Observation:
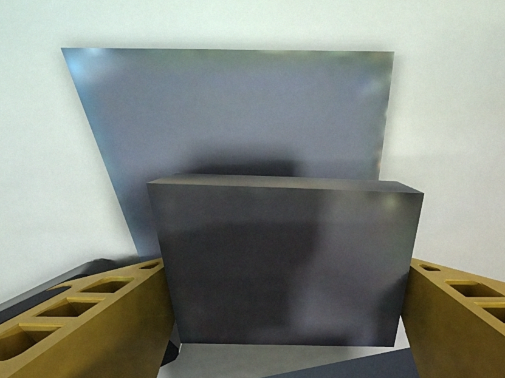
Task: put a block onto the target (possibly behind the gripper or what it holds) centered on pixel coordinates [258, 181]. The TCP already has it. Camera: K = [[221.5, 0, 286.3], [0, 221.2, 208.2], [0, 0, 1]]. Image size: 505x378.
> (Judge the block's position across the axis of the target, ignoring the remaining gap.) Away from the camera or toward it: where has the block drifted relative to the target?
Away from it
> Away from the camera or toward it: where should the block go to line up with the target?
Toward it
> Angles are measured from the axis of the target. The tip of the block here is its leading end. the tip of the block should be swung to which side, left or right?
left
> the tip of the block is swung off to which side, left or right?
right
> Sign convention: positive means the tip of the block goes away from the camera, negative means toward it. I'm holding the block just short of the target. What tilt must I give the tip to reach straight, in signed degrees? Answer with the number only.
-6
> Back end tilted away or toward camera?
toward
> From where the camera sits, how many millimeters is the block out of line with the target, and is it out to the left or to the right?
3.5 mm, to the right
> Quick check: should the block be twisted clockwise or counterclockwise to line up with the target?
counterclockwise
